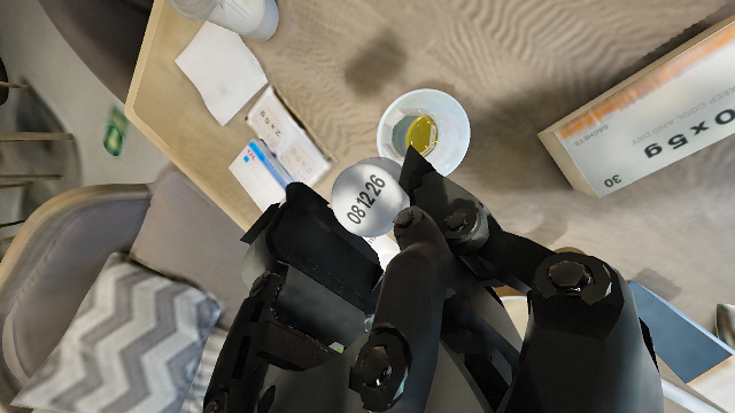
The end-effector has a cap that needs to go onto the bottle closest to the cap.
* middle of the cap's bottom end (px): [379, 191]
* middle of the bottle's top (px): [407, 135]
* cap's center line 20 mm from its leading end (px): [364, 202]
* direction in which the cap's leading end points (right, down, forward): [0.33, -0.27, 0.90]
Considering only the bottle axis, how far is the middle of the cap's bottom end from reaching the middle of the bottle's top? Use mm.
Can't tell exactly from nearly end-on: roughly 10 to 24 mm. A look from the side would help.
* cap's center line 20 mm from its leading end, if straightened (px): [365, 199]
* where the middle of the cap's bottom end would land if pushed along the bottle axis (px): [387, 185]
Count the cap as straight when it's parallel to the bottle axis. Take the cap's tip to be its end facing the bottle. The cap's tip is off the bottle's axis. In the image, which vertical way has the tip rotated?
Up
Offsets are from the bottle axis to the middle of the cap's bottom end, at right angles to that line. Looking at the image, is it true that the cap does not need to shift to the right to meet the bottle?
No
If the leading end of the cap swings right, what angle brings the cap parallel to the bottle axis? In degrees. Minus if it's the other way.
-2
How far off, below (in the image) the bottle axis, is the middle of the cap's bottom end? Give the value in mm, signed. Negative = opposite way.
25
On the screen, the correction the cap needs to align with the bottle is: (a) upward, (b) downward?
(a) upward
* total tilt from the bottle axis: 3 deg
